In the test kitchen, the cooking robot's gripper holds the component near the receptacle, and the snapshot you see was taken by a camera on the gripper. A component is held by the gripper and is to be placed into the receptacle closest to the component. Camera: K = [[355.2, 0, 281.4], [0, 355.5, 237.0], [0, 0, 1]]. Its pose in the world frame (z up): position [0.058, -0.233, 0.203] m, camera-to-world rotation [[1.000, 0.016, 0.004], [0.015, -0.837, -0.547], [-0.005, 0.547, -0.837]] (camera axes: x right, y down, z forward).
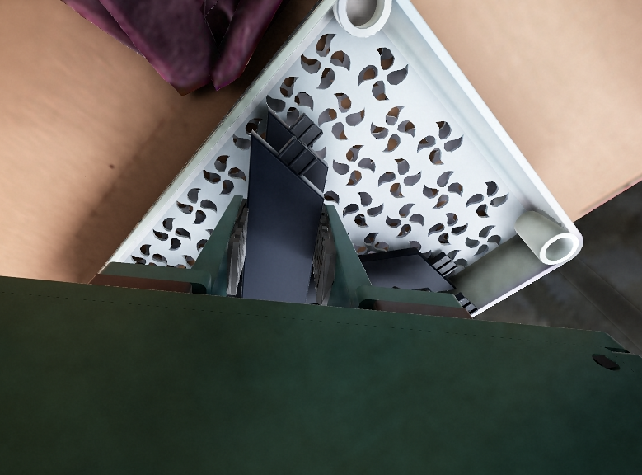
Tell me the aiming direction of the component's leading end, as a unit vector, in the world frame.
[0.01, -0.05, -1.00]
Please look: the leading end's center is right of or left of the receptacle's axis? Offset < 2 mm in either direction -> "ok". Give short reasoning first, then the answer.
Leading end at (270, 330), receptacle at (271, 313)
Gap along the axis ≈ 11.2 mm
Pushed straight in, it lands at (270, 315)
Its miss has a component of 0.6 px left
Scale that way ≈ 1.74 px/mm
Offset = 0.6 / 1.74 = 0.3 mm
So: ok
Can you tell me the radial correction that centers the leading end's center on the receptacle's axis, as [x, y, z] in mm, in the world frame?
[0.4, 1.6, 0.0]
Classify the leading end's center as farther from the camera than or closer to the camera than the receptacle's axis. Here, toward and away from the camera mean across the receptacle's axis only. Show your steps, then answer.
Leading end at (270, 330), receptacle at (271, 313)
Gap along the axis ≈ 11.2 mm
Pushed straight in, it lands at (270, 315)
Its miss has a component of 2.0 px farther from the camera
Scale that way ≈ 1.25 px/mm
Offset = 2.0 / 1.25 = 1.6 mm
So: Farther
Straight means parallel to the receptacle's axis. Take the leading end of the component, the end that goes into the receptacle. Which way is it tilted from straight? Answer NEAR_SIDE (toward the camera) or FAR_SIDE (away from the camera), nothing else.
FAR_SIDE
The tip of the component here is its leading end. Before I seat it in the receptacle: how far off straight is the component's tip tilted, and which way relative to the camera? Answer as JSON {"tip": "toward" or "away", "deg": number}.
{"tip": "away", "deg": 3}
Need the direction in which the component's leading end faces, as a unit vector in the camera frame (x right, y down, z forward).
[0.01, -0.50, 0.86]
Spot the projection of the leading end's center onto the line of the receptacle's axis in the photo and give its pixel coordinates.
(270, 328)
